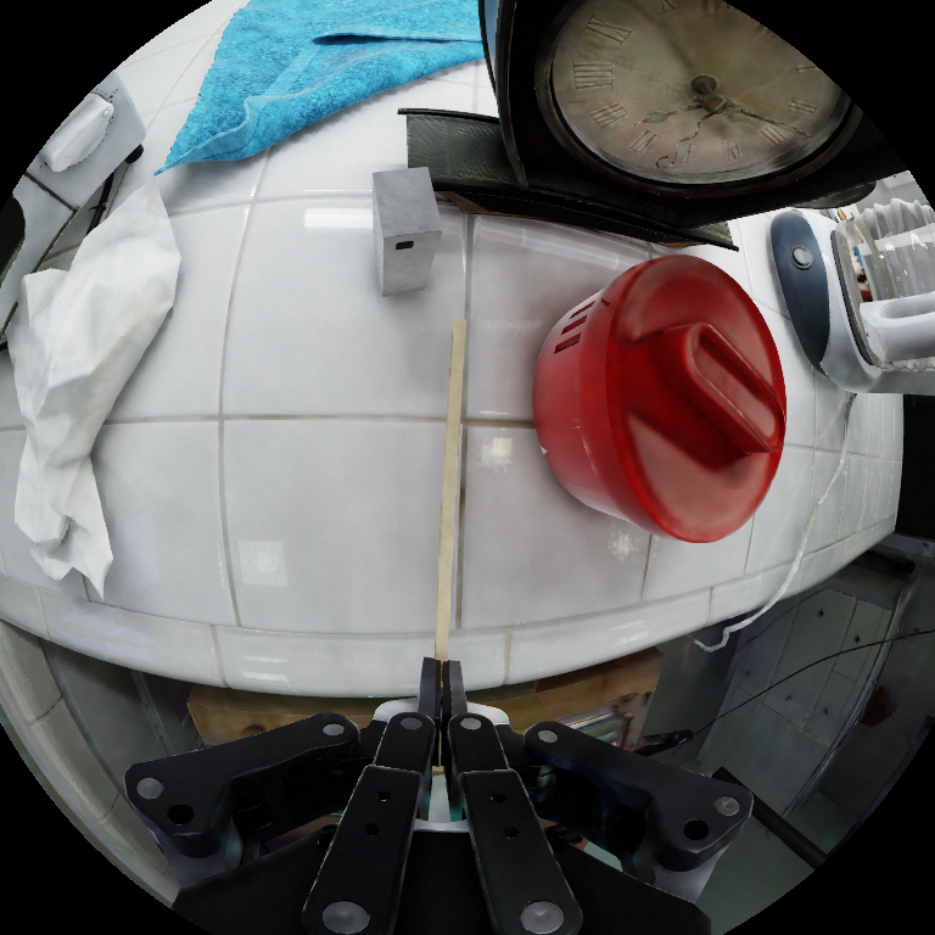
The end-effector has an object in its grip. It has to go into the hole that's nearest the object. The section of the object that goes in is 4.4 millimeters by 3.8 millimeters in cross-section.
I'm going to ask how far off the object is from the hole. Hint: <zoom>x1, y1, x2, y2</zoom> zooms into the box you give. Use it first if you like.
<zoom>320, 180, 540, 400</zoom>
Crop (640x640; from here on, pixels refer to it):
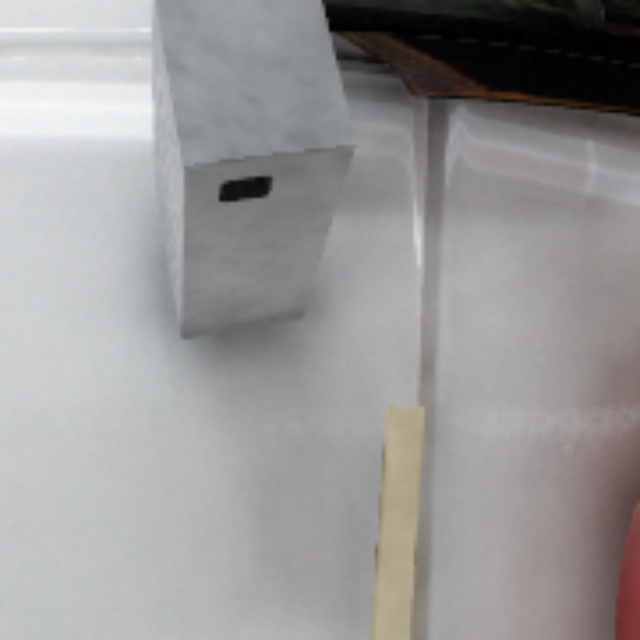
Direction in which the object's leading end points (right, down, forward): [0.06, -1.00, -0.02]
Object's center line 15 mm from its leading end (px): [397, 533]
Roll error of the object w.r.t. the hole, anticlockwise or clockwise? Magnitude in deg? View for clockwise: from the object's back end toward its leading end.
Hard to tell from this view: somewhere between 17.0° clockwise and 26.0° anticlockwise. I'd look again from closer, or from another side.
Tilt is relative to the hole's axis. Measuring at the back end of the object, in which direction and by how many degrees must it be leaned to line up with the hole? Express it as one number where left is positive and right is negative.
-15.1°
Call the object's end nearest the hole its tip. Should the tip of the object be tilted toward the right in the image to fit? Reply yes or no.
no
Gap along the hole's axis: 29 mm
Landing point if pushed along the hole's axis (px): [358, 199]
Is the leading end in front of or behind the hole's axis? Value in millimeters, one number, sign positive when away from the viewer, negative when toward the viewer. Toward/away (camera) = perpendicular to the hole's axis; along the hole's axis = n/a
+9
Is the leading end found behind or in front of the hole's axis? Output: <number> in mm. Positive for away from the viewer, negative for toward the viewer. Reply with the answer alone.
+9
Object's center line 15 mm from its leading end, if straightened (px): [432, 534]
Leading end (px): [405, 411]
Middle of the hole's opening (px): [245, 189]
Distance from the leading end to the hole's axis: 15 mm
